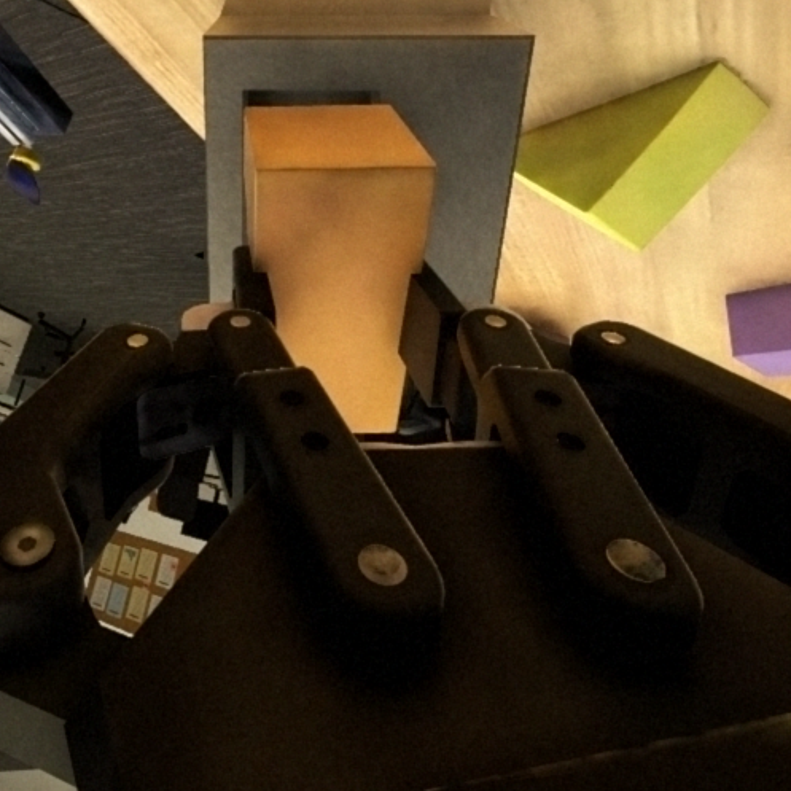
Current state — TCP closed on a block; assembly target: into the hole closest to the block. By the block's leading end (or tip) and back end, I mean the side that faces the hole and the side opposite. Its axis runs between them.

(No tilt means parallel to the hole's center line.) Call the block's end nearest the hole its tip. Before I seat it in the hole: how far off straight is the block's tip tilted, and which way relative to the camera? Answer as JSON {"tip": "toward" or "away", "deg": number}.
{"tip": "toward", "deg": 6}
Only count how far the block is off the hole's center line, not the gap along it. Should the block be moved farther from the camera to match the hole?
Yes
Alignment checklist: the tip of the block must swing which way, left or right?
right
